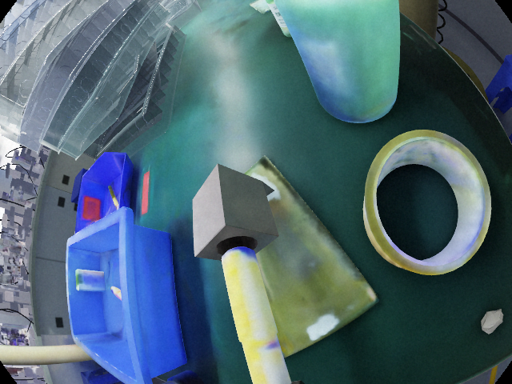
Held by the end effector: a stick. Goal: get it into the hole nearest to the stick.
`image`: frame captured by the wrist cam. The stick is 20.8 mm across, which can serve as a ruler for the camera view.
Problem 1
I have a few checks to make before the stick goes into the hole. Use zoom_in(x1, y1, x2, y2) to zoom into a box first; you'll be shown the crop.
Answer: zoom_in(170, 194, 360, 384)
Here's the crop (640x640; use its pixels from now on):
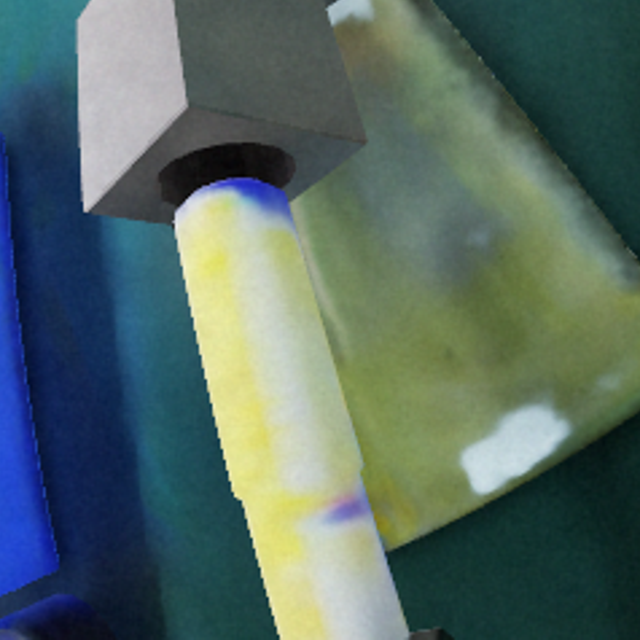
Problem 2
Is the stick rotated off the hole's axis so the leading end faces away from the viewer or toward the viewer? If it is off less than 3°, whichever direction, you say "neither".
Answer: neither
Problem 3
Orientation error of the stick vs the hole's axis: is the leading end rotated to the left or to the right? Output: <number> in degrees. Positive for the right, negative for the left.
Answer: -3
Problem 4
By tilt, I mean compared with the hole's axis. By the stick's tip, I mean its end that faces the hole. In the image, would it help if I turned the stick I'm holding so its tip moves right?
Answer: Yes
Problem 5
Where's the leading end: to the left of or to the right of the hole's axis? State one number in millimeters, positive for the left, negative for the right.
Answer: 0
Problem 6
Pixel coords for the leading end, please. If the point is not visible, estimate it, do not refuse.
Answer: [227, 196]
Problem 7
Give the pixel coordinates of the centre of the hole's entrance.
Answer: [225, 179]
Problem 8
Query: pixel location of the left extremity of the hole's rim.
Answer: [154, 190]
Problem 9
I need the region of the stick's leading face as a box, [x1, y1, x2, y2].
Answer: [179, 174, 275, 217]
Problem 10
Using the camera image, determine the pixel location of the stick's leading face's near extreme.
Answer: [224, 175]
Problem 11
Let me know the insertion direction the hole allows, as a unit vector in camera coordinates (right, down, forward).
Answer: [-0.20, -0.73, 0.65]
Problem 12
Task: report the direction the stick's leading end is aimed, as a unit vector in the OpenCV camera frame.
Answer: [-0.25, -0.74, 0.63]
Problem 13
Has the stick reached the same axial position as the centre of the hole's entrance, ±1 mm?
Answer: no
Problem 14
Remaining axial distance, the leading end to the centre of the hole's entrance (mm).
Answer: 3 mm
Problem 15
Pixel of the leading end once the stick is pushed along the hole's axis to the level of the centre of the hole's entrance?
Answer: [225, 180]
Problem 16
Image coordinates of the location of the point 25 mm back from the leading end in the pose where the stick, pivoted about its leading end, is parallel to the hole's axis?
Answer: [251, 325]
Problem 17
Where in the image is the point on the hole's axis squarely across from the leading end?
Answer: [228, 195]
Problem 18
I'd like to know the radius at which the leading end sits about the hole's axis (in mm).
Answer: 1
